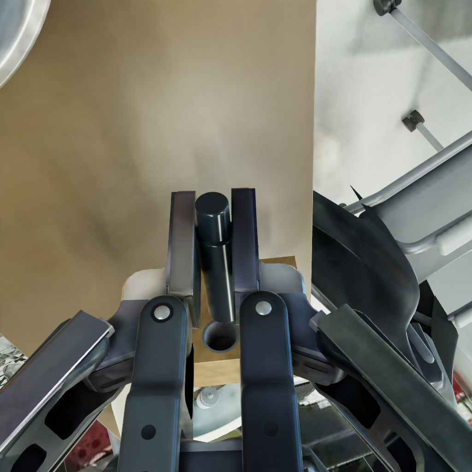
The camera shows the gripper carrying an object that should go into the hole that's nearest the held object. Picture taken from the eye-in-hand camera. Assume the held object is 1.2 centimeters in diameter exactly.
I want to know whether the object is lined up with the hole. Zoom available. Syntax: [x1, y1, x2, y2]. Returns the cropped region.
[130, 230, 310, 410]
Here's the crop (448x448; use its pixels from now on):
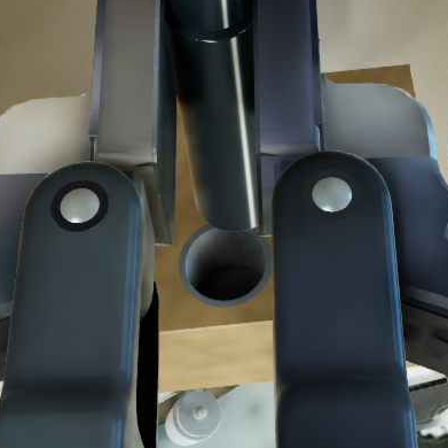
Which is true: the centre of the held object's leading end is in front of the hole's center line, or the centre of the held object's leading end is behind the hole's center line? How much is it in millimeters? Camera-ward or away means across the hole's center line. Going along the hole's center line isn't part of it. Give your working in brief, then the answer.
Leading end at (236, 196), hole at (225, 262)
Gap along the axis ≈ 30.5 mm
Pushed straight in, it lands at (251, 287)
Its miss has a component of 29.5 px toward the viewer
Scale that way ≈ 5.56 px/mm
Offset = 29.5 / 5.56 = 5.3 mm
So: in front, 5.3 mm
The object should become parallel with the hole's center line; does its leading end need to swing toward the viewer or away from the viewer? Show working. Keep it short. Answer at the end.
Leading end at (236, 196)
30 mm back along its center line: (220, 67)
If it were straight, that would be at (217, 80)
The difference has a component of 12.4 px away from the viewer
At about 6.5 px/mm, that's 12.4 / 6.5 = 1.9 mm
Its back end leans asin(1.9 / 30) = 4° that way, so its leading end points toward the viewer
So: away
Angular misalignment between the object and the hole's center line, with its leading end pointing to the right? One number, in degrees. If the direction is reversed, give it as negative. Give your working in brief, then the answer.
Leading end at (236, 196)
30 mm back along its center line: (220, 67)
If it were straight, that would be at (217, 80)
The difference has a component of 4.5 px to the right
At about 7.92 px/mm, that's 4.5 / 7.92 = 0.6 mm
Its back end leans asin(0.6 / 30) = 1° that way, so its leading end points to the left
So: -1
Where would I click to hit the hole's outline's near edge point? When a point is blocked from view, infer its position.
(231, 299)
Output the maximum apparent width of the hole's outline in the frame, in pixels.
81 px
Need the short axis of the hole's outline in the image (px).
73 px
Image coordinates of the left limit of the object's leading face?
(195, 204)
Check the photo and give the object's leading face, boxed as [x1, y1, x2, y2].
[195, 162, 277, 232]
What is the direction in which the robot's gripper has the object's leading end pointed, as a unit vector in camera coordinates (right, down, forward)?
[0.05, 0.65, 0.75]
